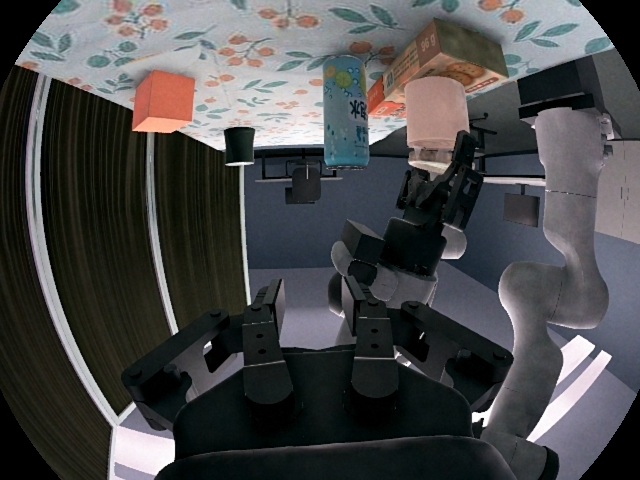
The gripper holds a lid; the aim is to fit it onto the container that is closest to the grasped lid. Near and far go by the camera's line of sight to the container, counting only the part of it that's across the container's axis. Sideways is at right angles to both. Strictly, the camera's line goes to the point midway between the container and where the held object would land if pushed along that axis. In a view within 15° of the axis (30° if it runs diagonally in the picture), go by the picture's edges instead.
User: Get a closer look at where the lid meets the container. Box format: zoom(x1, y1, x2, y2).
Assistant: zoom(410, 90, 520, 200)
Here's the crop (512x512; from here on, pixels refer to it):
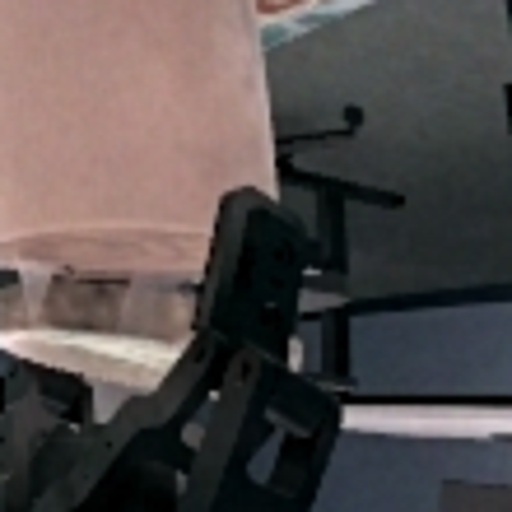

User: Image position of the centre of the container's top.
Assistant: [134, 249]

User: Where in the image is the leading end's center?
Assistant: [149, 322]

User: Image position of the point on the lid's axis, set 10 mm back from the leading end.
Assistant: [145, 360]

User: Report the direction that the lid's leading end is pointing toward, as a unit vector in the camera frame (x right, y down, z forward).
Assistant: [0.13, -0.97, -0.22]

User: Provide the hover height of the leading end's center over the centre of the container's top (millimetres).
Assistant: 18.8 mm

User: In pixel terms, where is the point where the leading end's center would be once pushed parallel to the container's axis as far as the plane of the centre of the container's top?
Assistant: [147, 251]

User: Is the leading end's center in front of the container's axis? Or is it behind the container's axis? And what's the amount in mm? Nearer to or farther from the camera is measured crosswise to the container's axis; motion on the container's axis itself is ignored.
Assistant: Hard to tell from this view: probably between 15.0 mm in front and 13.0 mm behind. I'd look again from closer, or from another side.

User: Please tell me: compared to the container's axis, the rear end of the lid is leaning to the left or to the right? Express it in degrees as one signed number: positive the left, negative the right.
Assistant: 8

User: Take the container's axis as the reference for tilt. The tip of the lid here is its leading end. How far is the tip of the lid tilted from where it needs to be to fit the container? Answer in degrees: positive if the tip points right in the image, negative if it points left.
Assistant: +8°
